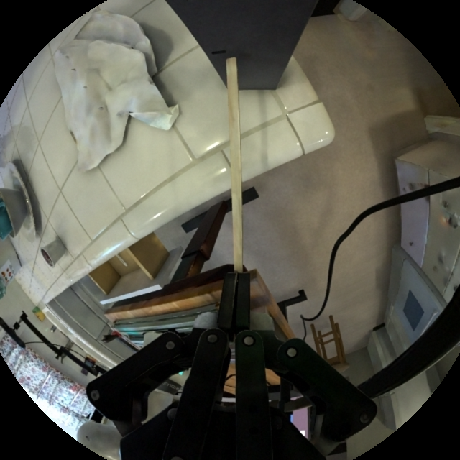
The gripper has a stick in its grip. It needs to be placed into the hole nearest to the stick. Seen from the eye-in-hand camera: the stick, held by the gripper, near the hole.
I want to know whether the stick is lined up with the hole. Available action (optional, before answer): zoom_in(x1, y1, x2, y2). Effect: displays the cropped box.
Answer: zoom_in(180, 20, 280, 120)
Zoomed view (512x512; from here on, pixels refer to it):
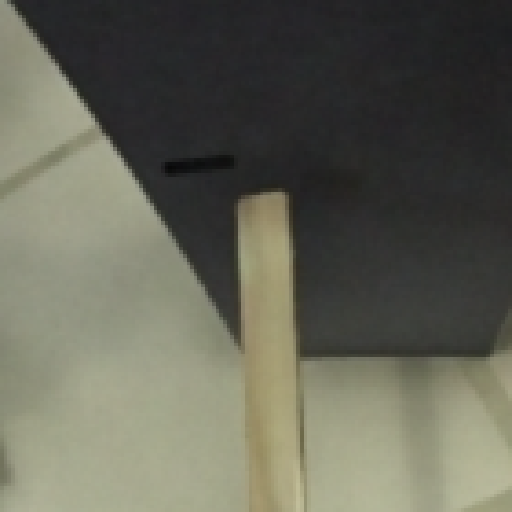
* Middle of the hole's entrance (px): (199, 165)
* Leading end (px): (263, 196)
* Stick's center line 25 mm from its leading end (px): (274, 418)
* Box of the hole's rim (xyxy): [162, 154, 236, 175]
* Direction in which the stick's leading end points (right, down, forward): [-0.04, -0.91, -0.42]
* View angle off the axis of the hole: 62 degrees
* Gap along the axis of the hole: 0.4 cm
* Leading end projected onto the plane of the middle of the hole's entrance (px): (261, 165)
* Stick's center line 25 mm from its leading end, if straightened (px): (276, 422)

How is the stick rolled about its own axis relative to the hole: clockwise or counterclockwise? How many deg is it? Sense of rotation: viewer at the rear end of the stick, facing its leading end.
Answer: Hard to tell from this view: probably between 0 degrees and 31 degrees counterclockwise. A closer look or another angle would help.

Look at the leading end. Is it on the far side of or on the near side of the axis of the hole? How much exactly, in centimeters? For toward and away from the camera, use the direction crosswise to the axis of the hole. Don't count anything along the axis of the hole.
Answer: Far side, 0.1 cm

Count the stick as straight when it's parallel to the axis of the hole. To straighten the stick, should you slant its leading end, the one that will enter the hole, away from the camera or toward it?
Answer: toward

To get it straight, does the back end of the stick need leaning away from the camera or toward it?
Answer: Away from the camera

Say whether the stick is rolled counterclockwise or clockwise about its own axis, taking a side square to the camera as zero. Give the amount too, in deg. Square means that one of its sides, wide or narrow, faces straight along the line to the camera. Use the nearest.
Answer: Can't tell exactly from this view: probably between 6 degrees counterclockwise and 37 degrees counterclockwise. A closer look or another angle would help.

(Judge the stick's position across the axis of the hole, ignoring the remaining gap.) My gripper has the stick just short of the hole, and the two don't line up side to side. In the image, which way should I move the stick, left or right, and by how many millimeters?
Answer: Left, 6 mm

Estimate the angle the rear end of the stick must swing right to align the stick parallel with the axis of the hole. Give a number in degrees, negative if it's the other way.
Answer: +1
